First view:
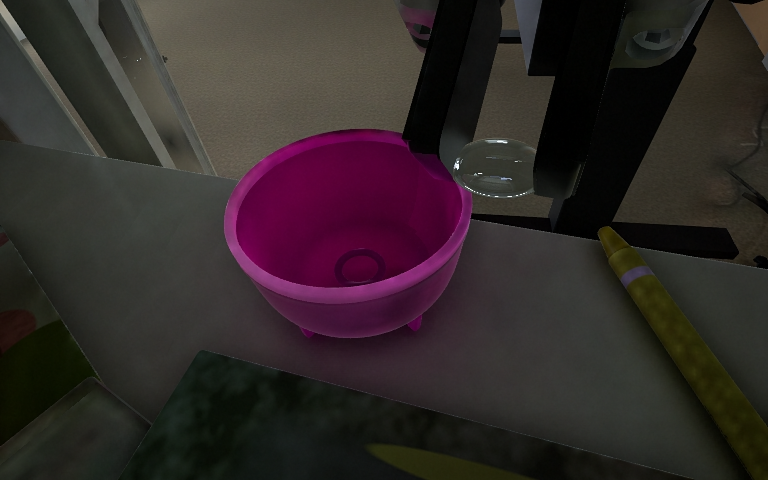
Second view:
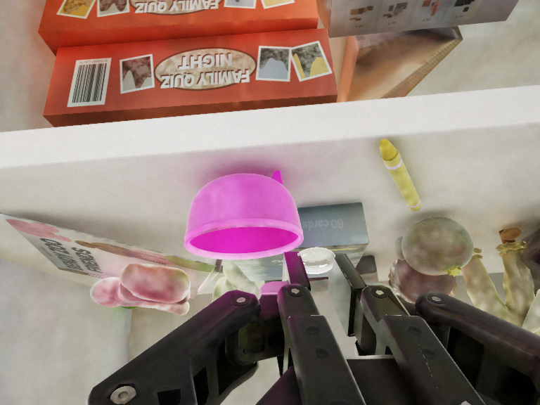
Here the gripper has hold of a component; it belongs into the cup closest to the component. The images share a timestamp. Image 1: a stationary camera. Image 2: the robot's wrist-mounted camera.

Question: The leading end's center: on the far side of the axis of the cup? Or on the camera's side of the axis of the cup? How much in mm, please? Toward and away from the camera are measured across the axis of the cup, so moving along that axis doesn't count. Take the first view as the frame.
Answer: camera's side, 6.7 mm
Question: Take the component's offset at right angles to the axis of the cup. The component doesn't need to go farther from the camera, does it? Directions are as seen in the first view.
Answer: Yes, it does.
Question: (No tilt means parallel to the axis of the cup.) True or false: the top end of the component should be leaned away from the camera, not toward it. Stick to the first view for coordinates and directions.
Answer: False
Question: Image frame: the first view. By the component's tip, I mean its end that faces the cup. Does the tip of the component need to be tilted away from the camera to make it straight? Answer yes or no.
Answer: yes
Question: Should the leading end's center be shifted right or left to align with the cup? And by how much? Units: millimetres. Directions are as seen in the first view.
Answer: left, 33.0 mm
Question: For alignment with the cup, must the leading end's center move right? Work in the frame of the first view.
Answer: no
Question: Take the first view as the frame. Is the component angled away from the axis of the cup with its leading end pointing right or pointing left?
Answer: left
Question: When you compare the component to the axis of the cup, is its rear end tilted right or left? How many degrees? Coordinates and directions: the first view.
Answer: right, 2.1 degrees
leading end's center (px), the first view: [496, 181]
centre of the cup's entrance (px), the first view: [347, 195]
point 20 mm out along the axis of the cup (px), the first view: [334, 121]
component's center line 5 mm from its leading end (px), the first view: [499, 159]
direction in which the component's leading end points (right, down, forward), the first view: [0.02, 0.83, 0.56]
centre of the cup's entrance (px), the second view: [244, 244]
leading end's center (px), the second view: [314, 254]
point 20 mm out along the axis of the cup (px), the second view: [246, 285]
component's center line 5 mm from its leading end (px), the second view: [315, 264]
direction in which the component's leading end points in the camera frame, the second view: [-0.02, -0.81, 0.59]
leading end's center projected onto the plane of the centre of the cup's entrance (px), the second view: [312, 238]
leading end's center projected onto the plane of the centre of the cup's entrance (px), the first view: [491, 211]
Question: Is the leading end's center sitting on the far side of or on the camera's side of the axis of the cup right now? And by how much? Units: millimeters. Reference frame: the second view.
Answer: camera's side, 3.2 mm
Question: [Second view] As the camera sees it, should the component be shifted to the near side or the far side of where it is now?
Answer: the far side
